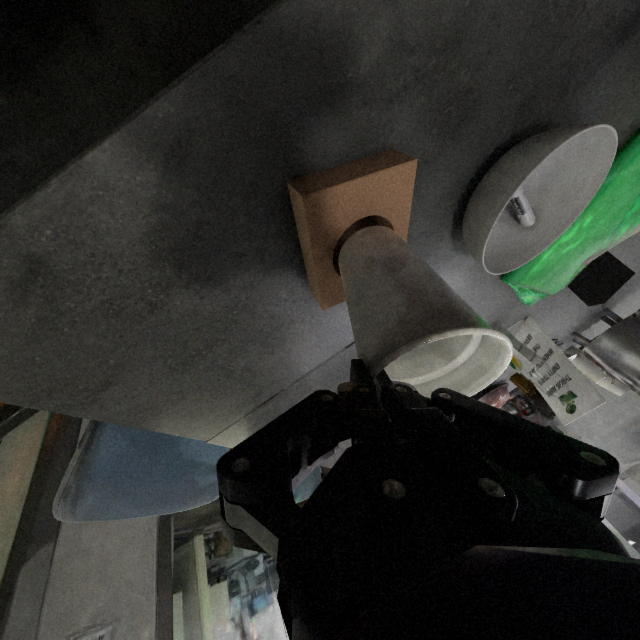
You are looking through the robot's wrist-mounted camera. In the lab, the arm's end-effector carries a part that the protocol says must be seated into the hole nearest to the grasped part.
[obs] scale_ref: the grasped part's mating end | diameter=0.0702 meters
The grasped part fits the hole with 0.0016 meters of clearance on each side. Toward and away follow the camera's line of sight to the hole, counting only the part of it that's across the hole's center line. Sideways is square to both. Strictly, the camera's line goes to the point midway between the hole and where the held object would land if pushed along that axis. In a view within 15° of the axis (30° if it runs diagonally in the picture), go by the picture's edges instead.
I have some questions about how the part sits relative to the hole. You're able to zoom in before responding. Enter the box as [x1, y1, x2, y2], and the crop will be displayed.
[250, 120, 570, 440]
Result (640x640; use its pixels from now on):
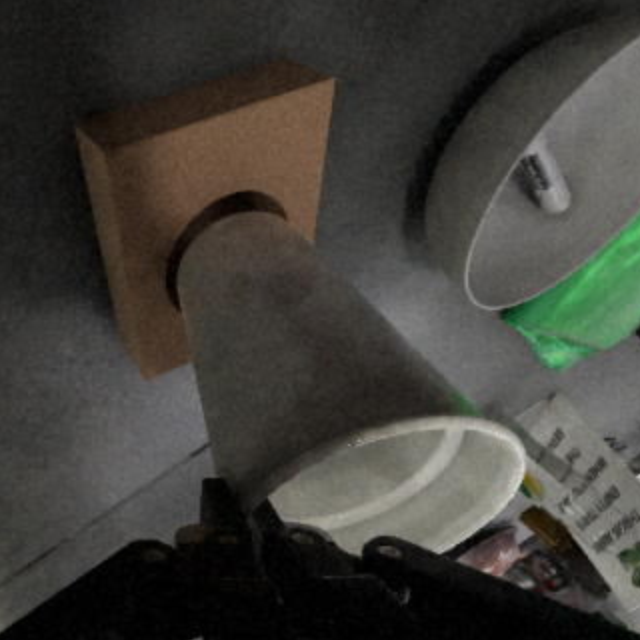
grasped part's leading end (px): x=239, y=271
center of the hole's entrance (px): x=229, y=261
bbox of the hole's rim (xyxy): [165, 190, 288, 320]
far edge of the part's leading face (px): x=273, y=306
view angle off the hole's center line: 45°
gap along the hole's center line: 11 mm
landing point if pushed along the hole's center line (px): x=228, y=261
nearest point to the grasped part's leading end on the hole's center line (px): x=239, y=271
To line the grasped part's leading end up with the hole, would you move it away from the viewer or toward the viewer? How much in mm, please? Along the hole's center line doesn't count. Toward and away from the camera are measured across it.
0 mm
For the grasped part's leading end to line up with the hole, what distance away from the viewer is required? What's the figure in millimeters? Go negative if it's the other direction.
0
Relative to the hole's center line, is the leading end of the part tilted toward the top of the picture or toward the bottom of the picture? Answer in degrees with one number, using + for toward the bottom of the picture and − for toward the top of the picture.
-11
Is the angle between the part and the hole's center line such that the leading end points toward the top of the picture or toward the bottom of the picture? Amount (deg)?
up, 11°
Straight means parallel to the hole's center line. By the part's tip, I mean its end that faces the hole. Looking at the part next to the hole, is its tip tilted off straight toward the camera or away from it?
Its tip is tilted off away from the camera.
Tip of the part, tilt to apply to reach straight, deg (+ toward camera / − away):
12°
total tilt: 16°
